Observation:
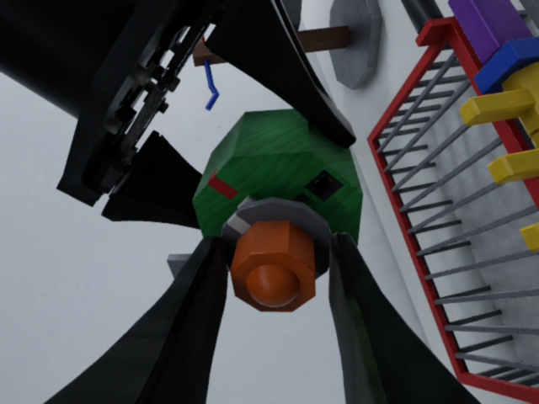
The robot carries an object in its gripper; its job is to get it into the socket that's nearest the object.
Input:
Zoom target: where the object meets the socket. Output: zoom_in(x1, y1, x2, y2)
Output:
zoom_in(180, 160, 390, 370)
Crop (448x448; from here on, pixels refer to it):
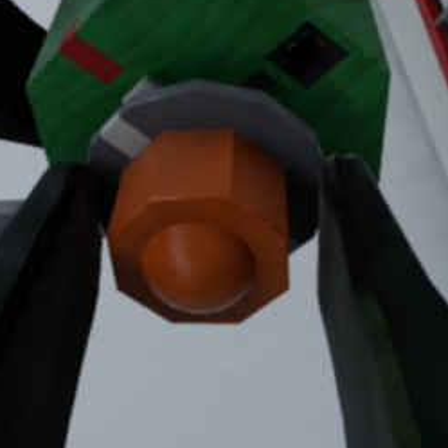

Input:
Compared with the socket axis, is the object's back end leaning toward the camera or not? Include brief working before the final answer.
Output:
Leading end at [210, 136]
30 mm back along its center line: [199, 255]
If it were straight, that would be at [204, 268]
The difference has a component of 11.5 px toward the camera
At about 4.28 px/mm, that's 11.5 / 4.28 = 2.7 mm
Its back end leans asin(2.7 / 30) = 5° that way, so its leading end points away from the camera
=> Yes

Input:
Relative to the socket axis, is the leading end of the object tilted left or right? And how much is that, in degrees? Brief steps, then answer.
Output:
Leading end at [210, 136]
30 mm back along its center line: [199, 255]
If it were straight, that would be at [204, 268]
The difference has a component of 5.4 px left
At about 6.7 px/mm, that's 5.4 / 6.7 = 0.8 mm
Its back end leans asin(0.8 / 30) = 2° that way, so its leading end points right
=> Right, 2°

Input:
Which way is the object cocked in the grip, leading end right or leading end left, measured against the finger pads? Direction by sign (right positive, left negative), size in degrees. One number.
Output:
+1

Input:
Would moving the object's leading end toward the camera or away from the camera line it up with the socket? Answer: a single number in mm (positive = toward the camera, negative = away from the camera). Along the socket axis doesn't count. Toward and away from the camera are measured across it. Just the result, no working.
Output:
-3.3

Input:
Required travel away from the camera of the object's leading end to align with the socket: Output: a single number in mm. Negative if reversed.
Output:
+3.3

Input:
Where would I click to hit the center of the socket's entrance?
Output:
[209, 137]

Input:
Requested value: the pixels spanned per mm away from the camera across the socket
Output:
3.9

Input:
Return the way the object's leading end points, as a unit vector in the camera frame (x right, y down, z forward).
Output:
[0.08, -0.53, 0.84]

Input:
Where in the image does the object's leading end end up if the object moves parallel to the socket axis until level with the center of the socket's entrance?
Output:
[210, 124]

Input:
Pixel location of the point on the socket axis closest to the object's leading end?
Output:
[208, 149]
